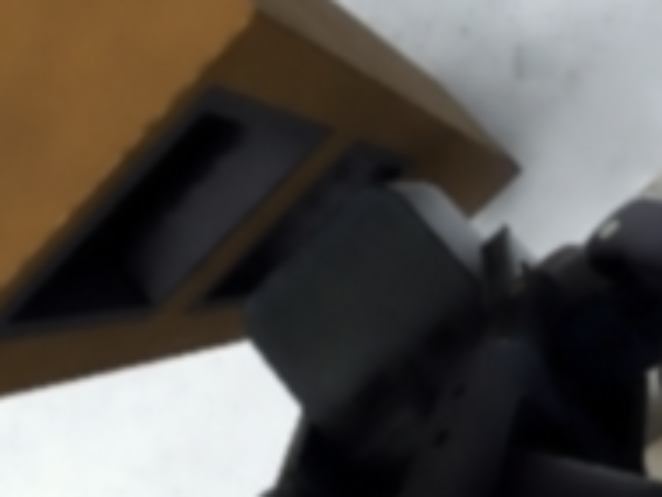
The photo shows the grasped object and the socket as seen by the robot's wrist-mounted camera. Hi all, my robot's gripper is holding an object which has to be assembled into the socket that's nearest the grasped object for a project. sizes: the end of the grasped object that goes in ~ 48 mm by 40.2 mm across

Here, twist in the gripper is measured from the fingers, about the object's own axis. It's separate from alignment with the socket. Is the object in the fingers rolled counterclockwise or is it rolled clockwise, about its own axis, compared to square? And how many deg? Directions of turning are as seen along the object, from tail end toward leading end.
0 degrees
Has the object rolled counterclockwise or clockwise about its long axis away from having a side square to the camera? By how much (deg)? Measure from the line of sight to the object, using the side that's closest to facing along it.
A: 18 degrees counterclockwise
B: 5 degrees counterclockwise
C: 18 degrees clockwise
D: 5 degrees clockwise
A
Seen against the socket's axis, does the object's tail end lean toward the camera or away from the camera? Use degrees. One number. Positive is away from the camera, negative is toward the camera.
4
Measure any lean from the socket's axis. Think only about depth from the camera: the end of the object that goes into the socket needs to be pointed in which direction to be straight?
Away from the camera
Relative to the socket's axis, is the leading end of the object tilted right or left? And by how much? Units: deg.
0 degrees
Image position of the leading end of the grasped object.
[332, 235]
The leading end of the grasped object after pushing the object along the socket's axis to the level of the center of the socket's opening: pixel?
[315, 215]
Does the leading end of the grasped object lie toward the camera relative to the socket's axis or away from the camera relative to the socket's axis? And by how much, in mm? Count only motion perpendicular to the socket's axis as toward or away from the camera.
Can't tell exactly from this view: probably between 15 mm toward and 1 mm toward. A closer look or another angle would help.
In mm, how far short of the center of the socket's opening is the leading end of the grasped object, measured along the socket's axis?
6 mm
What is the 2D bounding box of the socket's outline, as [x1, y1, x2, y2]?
[202, 154, 403, 300]
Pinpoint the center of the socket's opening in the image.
[310, 231]
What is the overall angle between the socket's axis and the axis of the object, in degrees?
4
